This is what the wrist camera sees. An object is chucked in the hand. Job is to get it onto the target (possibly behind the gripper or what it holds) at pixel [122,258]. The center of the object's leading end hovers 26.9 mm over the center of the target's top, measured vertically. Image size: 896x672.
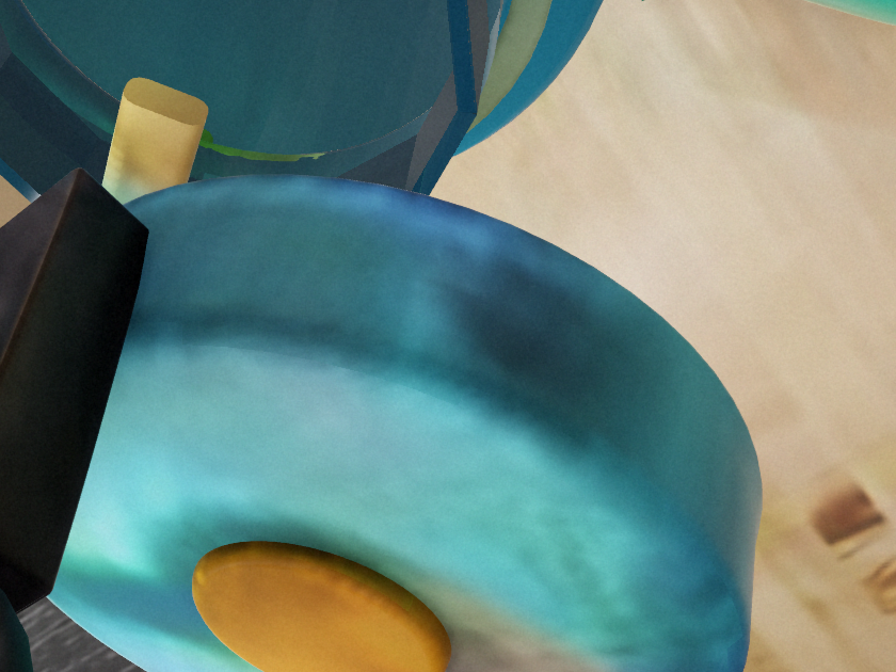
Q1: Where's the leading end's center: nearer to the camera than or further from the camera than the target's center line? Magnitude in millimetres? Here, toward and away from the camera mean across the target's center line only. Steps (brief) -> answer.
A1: Leading end at (377, 449), target at (122, 258)
Gap along the axis ≈ 26.9 mm
Pushed straight on, it lands at (415, 261)
Its miss has a component of 90.4 px nearer to the camera
Scale that way ≈ 6.33 px/mm
Offset = 90.4 / 6.33 = 14.3 mm
=> 14.3 mm nearer
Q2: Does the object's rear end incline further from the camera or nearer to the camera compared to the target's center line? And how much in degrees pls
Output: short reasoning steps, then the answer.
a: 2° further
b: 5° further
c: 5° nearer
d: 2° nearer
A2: If it were straight, the object would be seen about 51° from end-on
It's seen about 56° from end-on
Its rear end leans 56 - 51 = 5° further from the camera, so its leading end points nearer to the camera
=> b
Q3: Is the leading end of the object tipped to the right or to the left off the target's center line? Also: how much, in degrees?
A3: 5° right
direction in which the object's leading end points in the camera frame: [0.27, -0.72, 0.64]
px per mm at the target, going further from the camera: 6.0
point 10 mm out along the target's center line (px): (94, 317)
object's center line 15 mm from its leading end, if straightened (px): (350, 583)
